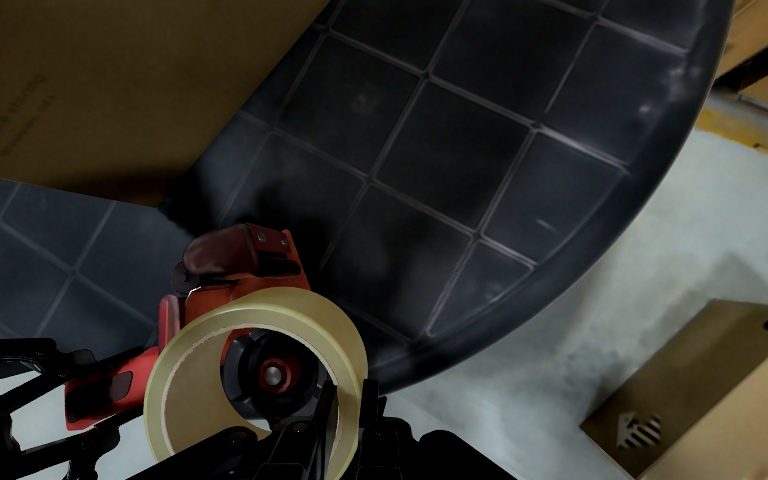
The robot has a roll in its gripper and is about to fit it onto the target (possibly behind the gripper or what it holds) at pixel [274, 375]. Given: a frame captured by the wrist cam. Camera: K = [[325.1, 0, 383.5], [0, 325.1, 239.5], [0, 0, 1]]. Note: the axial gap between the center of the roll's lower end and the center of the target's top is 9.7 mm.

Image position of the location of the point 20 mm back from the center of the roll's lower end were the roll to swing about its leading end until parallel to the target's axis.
[269, 380]
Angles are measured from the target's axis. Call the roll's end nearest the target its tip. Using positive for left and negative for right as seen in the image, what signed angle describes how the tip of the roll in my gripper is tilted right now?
7°
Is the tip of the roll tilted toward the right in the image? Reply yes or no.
no
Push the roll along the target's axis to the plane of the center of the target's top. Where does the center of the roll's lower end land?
[291, 364]
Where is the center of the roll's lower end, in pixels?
[284, 368]
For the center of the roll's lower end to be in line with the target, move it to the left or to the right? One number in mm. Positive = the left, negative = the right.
10.8
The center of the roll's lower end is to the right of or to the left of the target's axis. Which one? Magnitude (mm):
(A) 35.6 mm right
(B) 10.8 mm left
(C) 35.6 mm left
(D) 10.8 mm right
D
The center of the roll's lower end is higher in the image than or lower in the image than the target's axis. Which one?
Higher
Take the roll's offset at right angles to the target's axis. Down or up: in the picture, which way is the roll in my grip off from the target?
up
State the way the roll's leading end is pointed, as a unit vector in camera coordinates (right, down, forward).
[-0.01, -0.01, 1.00]
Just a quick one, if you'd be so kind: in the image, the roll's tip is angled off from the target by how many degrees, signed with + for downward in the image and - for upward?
-6°
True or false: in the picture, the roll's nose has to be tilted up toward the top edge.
False
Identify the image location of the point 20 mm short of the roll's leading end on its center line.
[273, 384]
